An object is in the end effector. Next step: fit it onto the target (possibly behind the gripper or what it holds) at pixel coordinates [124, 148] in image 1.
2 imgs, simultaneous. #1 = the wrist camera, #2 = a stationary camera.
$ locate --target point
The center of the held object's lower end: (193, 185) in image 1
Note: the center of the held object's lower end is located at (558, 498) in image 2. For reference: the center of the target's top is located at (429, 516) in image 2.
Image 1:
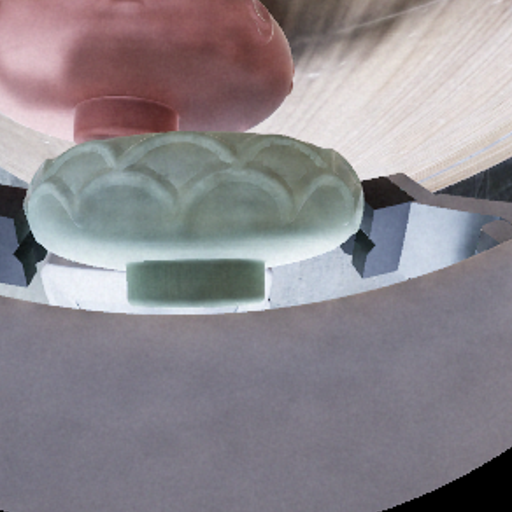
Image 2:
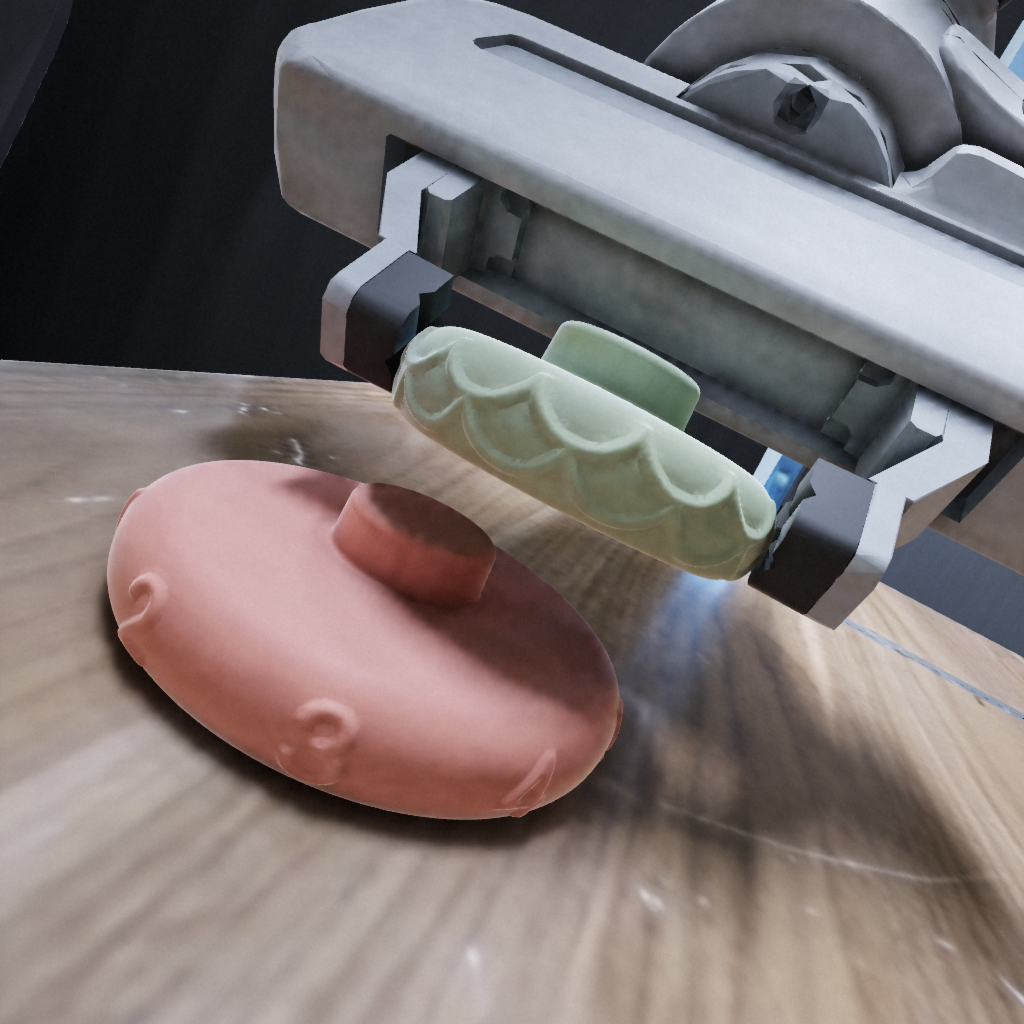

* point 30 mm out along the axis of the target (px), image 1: (122, 268)
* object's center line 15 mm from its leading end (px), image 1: (195, 252)
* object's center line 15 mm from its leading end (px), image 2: (599, 418)
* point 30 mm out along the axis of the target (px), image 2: (508, 349)
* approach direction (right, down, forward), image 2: [-0.44, 0.87, 0.24]
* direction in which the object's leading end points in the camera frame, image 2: [-0.46, 0.88, 0.10]
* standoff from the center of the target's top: 11.1 mm
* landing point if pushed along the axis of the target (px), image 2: (529, 554)
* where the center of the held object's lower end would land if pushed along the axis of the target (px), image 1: (191, 137)

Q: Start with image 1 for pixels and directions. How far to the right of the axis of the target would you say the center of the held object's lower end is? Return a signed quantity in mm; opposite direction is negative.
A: +15.6

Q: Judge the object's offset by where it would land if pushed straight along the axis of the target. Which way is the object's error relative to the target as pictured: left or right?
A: Right

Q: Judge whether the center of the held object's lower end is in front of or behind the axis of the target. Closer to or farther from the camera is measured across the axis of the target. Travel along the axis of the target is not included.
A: in front

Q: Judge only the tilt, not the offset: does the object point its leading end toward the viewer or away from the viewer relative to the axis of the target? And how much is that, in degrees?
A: 8° away

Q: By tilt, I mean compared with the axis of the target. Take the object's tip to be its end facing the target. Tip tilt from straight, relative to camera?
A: 8° away from the camera.

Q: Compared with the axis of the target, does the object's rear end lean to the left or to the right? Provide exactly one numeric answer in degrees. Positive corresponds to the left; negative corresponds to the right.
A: +1

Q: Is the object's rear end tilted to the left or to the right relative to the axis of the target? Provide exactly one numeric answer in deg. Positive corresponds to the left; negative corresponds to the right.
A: +1
